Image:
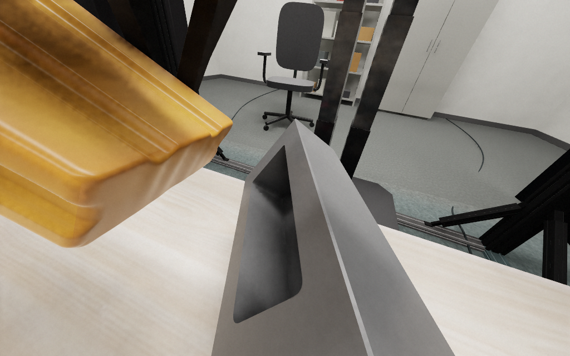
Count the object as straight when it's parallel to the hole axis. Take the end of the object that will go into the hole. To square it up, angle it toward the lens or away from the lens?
Away from the lens
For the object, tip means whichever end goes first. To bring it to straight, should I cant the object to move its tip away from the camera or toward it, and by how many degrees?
Tip away from the camera, 14°
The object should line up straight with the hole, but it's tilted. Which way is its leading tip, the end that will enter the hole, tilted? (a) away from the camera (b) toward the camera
b
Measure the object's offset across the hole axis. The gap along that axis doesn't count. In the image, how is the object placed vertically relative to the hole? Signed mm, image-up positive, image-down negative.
+1.0 mm
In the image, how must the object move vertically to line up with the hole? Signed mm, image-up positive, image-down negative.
-1.0 mm
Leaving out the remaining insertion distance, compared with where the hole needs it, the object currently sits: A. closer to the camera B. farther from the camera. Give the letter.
B
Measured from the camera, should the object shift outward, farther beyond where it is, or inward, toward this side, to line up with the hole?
Inward
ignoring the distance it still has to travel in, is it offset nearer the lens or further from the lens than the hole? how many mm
further from the lens, 4.1 mm
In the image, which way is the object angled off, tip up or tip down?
Tip down
